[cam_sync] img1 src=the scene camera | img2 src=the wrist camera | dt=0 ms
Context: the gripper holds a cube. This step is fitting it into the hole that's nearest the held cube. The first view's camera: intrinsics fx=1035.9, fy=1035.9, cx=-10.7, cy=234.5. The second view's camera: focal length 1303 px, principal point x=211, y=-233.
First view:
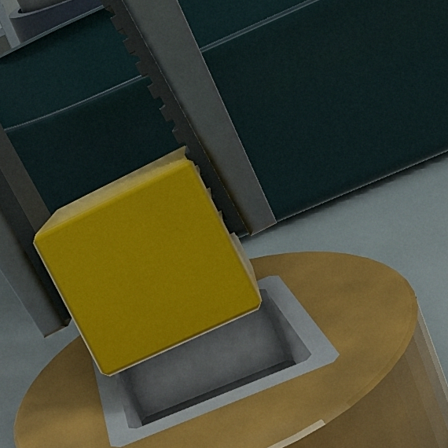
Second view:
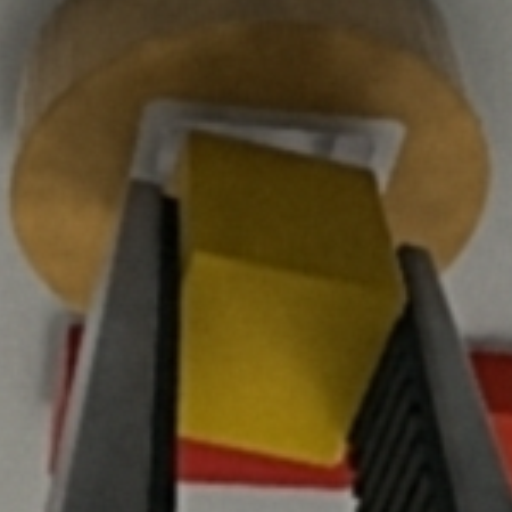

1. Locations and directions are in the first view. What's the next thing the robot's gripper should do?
Swing the cube's tail end 4° right and 11° towards the camera, pivoting on its leading end. Turn it 6° counterclockwise, as seen from its tail end. Shift the cube 2 mm towards the camera. Then push it straight in.

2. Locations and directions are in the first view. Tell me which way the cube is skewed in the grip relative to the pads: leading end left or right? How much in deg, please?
Left, 2°
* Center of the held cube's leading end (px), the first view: x=183, y=322
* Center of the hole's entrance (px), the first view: x=201, y=353
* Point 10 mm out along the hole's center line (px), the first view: x=180, y=305
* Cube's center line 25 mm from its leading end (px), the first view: x=119, y=196
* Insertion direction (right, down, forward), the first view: [0.42, 0.87, 0.27]
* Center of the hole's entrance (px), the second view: x=252, y=204
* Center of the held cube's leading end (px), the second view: x=253, y=227
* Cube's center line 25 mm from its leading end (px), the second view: x=265, y=355
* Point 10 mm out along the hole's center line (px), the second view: x=257, y=260
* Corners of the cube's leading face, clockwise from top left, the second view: x=187, y=121, x=379, y=166, x=316, y=326, x=132, y=286
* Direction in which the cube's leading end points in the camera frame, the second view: [-0.03, -0.33, 0.94]
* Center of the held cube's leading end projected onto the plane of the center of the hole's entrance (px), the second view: x=250, y=195
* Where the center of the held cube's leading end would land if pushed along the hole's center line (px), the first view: x=195, y=350
